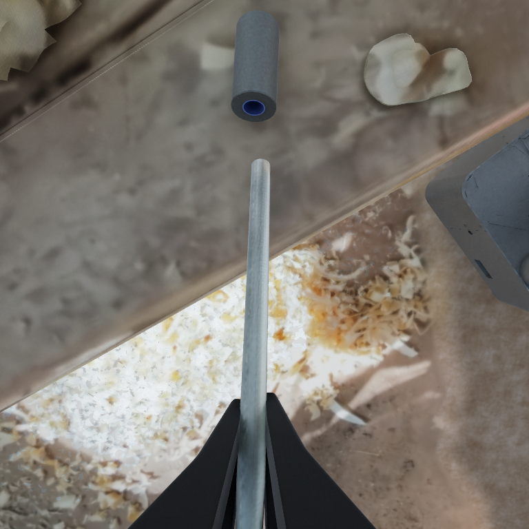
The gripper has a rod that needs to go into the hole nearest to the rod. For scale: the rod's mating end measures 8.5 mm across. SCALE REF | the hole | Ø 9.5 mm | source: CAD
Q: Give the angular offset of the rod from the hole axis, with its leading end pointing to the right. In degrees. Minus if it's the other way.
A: 0

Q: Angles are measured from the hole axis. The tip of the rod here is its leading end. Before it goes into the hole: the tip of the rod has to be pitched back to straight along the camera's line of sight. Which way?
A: Toward the lens

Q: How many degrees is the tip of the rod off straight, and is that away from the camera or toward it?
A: 17°, away from the camera

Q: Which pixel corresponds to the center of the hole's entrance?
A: (253, 108)

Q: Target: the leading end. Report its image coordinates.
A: (260, 164)

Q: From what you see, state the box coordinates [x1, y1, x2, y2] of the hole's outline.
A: [243, 100, 263, 114]

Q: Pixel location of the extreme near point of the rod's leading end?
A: (261, 157)

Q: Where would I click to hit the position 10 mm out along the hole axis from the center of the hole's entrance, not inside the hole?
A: (252, 127)

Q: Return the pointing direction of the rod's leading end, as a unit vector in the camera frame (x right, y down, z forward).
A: [0.02, -0.90, 0.44]

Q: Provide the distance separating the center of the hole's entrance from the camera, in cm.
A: 16.0 cm

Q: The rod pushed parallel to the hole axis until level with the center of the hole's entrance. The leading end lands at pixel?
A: (263, 108)

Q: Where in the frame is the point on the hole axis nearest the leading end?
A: (250, 163)

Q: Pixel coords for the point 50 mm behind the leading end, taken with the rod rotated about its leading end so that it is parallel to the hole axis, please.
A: (255, 274)
